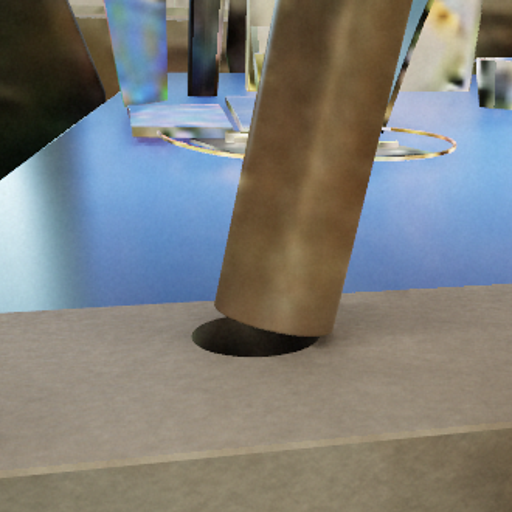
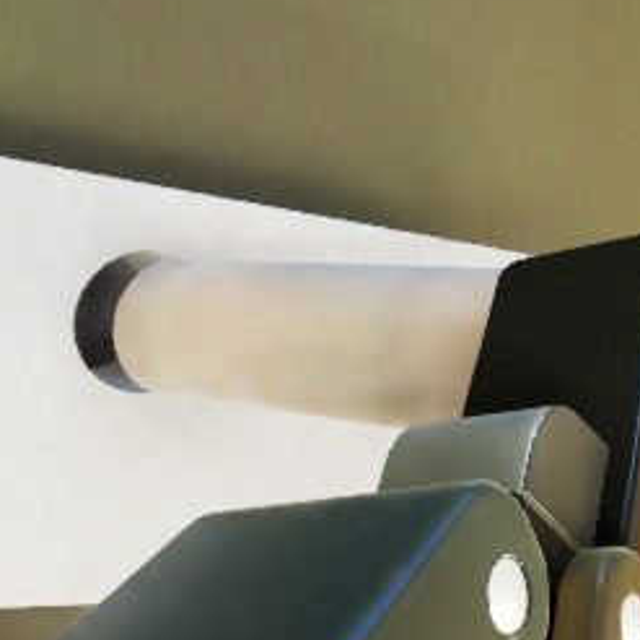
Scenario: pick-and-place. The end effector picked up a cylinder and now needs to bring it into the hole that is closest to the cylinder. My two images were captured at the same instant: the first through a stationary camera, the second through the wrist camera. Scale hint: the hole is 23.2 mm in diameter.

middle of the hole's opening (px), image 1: (256, 334)
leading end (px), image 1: (273, 317)
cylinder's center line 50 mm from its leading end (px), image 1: (337, 30)
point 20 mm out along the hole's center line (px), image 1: (253, 225)
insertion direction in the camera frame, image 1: [-0.02, 0.93, 0.38]
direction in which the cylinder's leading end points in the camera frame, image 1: [-0.23, 0.93, 0.27]
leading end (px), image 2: (173, 326)
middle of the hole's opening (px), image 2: (147, 321)
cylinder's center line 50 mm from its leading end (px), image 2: (391, 345)
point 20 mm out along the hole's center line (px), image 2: (194, 331)
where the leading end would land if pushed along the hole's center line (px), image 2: (167, 324)
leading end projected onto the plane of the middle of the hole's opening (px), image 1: (274, 333)

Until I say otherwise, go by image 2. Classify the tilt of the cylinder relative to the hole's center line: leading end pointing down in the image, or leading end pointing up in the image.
down

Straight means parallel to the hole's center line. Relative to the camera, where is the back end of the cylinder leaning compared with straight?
Away from the camera

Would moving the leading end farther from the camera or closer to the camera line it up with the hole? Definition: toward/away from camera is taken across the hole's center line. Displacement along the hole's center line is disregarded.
closer

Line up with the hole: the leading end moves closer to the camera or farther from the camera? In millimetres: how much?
closer, 3.3 mm
